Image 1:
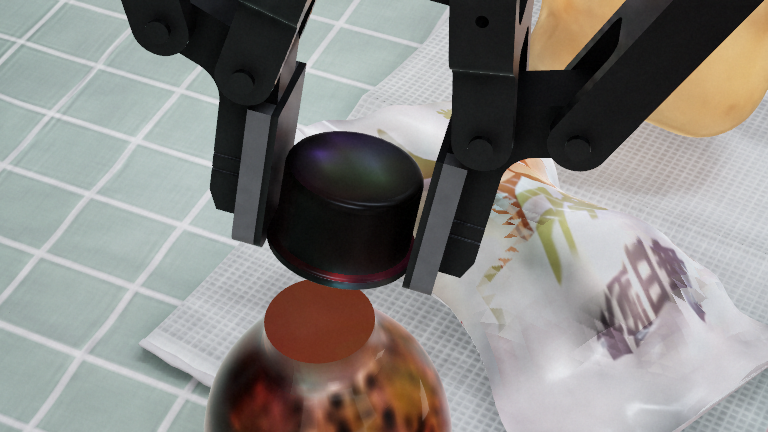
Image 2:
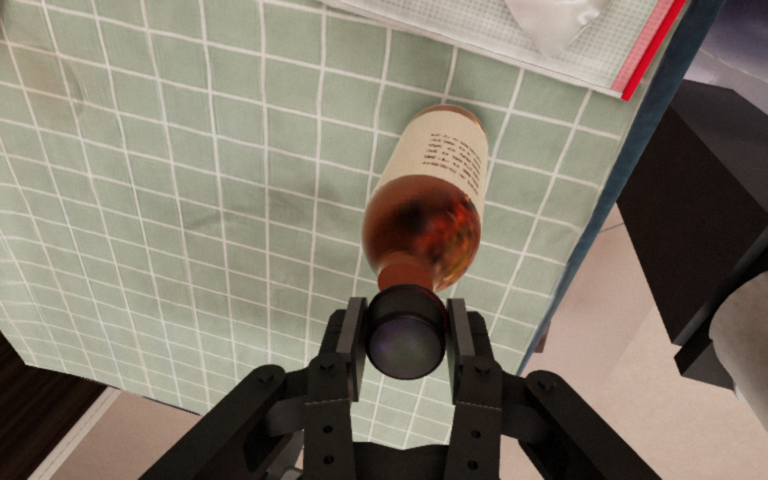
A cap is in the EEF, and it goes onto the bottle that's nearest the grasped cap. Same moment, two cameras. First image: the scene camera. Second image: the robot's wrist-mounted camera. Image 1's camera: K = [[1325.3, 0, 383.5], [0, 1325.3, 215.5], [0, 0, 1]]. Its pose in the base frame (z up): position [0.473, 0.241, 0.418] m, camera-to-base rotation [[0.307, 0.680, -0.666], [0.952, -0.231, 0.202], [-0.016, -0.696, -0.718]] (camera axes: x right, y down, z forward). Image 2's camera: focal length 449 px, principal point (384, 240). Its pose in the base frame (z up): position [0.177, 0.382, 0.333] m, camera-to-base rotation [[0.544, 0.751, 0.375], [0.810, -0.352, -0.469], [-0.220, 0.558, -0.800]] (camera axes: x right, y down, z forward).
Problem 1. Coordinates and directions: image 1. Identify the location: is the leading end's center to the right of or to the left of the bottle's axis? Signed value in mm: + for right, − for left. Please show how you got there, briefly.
Leading end at (341, 243), bottle at (319, 319)
Gap along the axis ≈ 24.5 mm
Pushed straight on, it lands at (345, 313)
Its miss has a component of 25.9 px right
Scale that way ≈ 4.23 px/mm
Offset = 25.9 / 4.23 = 6.1 mm
Final answer: +6.1
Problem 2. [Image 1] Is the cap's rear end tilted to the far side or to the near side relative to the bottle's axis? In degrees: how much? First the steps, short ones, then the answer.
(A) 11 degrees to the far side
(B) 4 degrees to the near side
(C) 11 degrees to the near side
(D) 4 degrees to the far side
If it were straight, the cap would be seen about 43° from end-on
It's seen about 54° from end-on
Its rear end leans 54 - 43 = 11° to the far side, so its leading end points to the near side
Final answer: A
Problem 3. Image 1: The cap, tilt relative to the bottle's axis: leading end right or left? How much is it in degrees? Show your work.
Leading end at (341, 243)
20 mm back along its center line: (355, 169)
If it were straight, that would be at (337, 179)
The difference has a component of 19.0 px right
At about 4.67 px/mm, that's 19.0 / 4.67 = 4.1 mm
Its rear end leans asin(4.1 / 20) = 12° that way, so its leading end points left
Final answer: Left, 12 degrees
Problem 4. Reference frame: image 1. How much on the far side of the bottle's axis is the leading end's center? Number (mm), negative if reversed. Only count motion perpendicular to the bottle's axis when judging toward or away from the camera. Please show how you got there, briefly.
Image 1: leading end at (341, 243), bottle at (319, 319)
Image 2: leading end at (406, 319), bottle at (404, 285)
Let g be the gap along the axis, d the offset away from image 1's camera, and s the offset to the right in image 1
s ≈ 6.1 mm
In image 1 it looks 16.6 mm out along the axis: 0.64 g + 0.77 d - 0.01 s = 16.6
In image 2 it looks 13.0 mm out along the axis: 0.66 g - 0.64 d - 0.39 s = 13.0
Solving: g = 24.5 mm, d = 1.3 mm
Final answer: +1.3
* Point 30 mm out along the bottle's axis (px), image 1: (312, 232)
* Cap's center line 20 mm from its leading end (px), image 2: (404, 347)
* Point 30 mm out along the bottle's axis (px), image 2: (391, 332)
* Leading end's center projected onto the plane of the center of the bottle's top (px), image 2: (416, 281)
